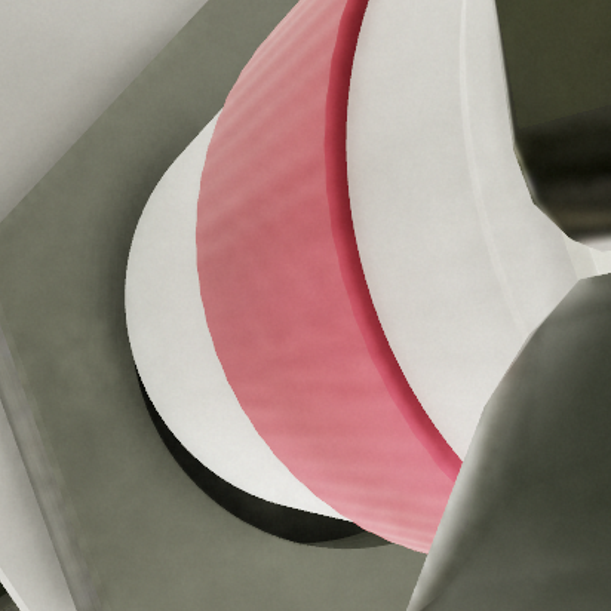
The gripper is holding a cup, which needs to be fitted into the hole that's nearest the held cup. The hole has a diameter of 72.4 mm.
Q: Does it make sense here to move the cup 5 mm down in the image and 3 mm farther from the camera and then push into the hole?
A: Not yet. Tilt the cup's tail end 3 deg closer to the camera, pivoting on its leading end. Then make that move, and push it straight in.
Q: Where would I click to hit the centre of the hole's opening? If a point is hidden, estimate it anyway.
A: x=352, y=326
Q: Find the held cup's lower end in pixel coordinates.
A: x=331, y=301
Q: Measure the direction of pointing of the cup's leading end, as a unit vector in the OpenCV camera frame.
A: [-0.44, 0.12, 0.89]
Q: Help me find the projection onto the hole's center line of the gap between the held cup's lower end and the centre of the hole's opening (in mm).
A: 3
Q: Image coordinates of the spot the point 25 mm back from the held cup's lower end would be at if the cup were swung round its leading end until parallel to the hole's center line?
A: x=380, y=285
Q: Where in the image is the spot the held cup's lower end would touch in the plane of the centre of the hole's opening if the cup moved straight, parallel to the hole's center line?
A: x=326, y=303
